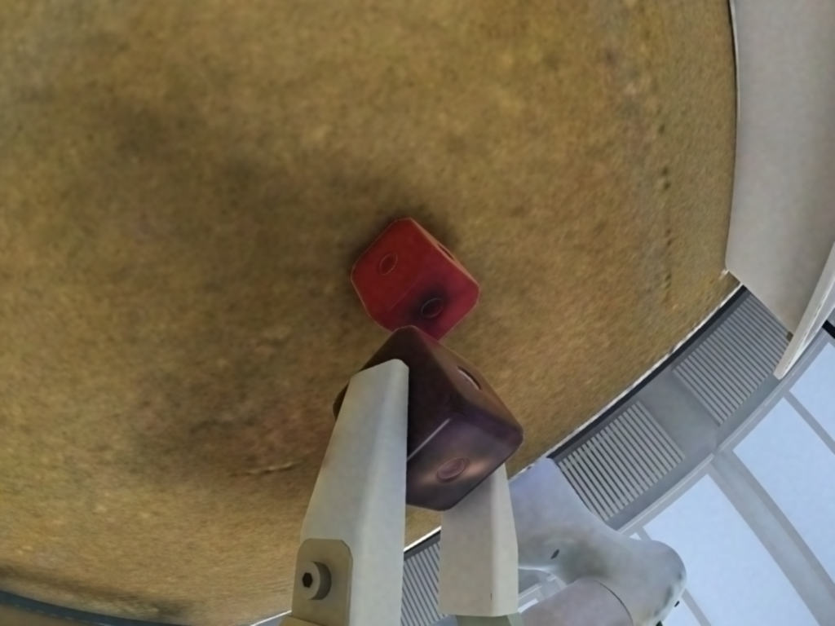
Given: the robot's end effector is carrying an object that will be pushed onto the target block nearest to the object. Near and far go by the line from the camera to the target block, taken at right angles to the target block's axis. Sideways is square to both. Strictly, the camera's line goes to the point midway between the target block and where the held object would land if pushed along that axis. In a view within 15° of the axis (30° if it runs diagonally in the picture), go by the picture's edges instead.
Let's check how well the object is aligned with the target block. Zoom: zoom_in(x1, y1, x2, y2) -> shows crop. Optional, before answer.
zoom_in(240, 210, 550, 520)
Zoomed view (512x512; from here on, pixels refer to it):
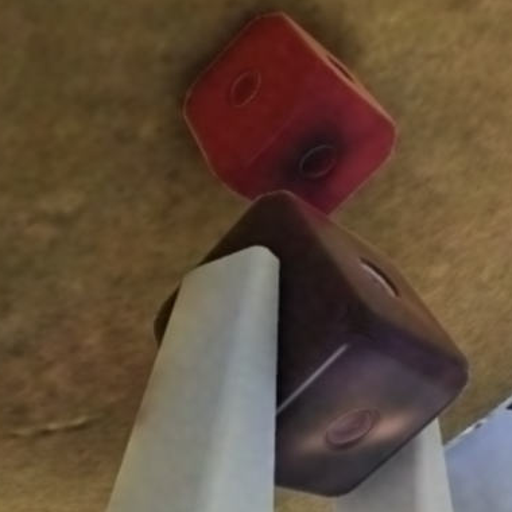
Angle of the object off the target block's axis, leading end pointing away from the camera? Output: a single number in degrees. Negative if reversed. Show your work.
If it were straight, the object would be seen about 54° from end-on
It's seen about 46° from end-on
Its rear end leans 54 - 46 = 8° towards the camera, so its leading end points away from the camera
So: +8
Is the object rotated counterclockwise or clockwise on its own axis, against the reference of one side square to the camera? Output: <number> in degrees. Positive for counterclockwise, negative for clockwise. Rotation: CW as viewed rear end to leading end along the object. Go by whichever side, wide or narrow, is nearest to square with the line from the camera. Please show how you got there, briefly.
Across its leading end, its midline runs from (213,345) to (333,218)
Square to the camera, that would run from (189,328) to (351,240)
So it's rolled about 25° counterclockwise
So: +25
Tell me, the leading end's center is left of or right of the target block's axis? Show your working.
Leading end at (270,284), target block at (320,163)
Gap along the axis ≈ 23.5 mm
Pushed straight on, it lands at (228,203)
Its miss has a component of 99.4 px left
Scale that way ≈ 4.76 px/mm
Offset = 99.4 / 4.76 = 20.9 mm
So: Left
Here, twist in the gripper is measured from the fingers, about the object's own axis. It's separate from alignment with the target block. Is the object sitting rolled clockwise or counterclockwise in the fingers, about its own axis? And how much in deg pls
Counterclockwise, 1°
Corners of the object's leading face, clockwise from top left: (268,176), (387,253), (273,369), (143,316)
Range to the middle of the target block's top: 15.3 cm
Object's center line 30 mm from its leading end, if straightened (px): (340,414)
